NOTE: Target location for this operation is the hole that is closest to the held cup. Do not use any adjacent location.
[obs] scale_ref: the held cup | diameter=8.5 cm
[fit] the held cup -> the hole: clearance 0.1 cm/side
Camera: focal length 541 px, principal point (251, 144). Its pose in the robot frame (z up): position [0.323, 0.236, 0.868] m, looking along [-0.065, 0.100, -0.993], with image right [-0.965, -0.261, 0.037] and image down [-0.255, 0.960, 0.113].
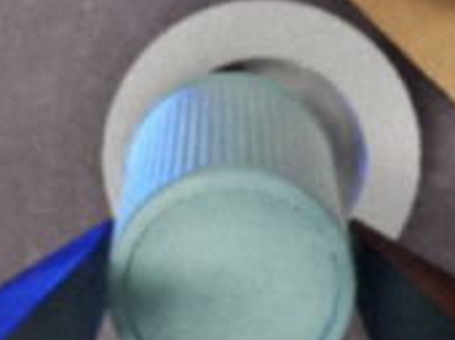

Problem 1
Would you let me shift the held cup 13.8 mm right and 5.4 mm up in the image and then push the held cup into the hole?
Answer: No. Swing the held cup's tail end 4 degrees up in the image, pivoting on its leading end. Then make that move, and push it straight in.

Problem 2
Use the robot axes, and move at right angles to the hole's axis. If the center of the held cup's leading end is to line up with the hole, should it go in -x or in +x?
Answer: -x

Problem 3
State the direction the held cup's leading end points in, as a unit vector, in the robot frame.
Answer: [0.02, -0.06, -1.00]

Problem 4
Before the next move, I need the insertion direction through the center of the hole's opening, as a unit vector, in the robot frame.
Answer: [0.00, 0.00, -1.00]
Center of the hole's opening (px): (263, 161)
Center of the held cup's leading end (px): (230, 176)
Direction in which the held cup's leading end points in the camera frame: [-0.04, -0.18, 0.98]
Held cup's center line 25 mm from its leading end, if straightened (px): (230, 188)
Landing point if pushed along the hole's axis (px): (230, 174)
